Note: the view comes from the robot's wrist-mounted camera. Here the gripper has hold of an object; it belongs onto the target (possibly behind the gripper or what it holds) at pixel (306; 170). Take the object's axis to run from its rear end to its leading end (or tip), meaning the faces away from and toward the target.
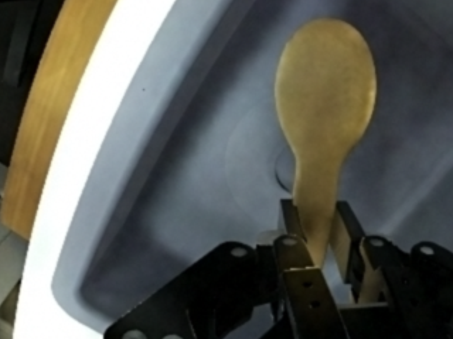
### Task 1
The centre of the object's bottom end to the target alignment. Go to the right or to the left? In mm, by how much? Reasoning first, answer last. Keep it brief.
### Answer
Leading end at (310, 199), target at (306, 170)
Gap along the axis ≈ 46.5 mm
Pushed straight on, it lands at (304, 159)
Its miss has a component of 0.6 px to the left
Scale that way ≈ 1.73 px/mm
Offset = 0.6 / 1.73 = 0.3 mm
Answer: right, 0.3 mm
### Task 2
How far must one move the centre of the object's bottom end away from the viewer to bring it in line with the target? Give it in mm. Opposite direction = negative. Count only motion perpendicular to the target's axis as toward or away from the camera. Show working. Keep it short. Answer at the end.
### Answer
Leading end at (310, 199), target at (306, 170)
Gap along the axis ≈ 46.5 mm
Pushed straight on, it lands at (304, 159)
Its miss has a component of 11.1 px toward the viewer
Scale that way ≈ 1.58 px/mm
Offset = 11.1 / 1.58 = 7.0 mm
Answer: +7.0
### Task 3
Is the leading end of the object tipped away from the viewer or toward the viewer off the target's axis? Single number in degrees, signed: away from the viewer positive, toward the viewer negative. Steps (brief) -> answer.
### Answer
Leading end at (310, 199)
10 mm back along its center line: (313, 210)
If it were straight, that would be at (312, 211)
The difference has a component of 0.6 px toward the viewer
At about 1.95 px/mm, that's 0.6 / 1.95 = 0.3 mm
Its rear end leans asin(0.3 / 10) = 2° that way, so its leading end points away from the viewer
Answer: +2
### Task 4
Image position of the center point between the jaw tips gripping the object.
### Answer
(310, 219)
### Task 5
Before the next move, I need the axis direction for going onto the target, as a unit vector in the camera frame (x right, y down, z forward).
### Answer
[0.06, -0.52, 0.85]
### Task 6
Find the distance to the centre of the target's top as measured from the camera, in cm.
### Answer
21.2 cm
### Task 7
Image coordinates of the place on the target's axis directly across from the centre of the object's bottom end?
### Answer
(313, 212)
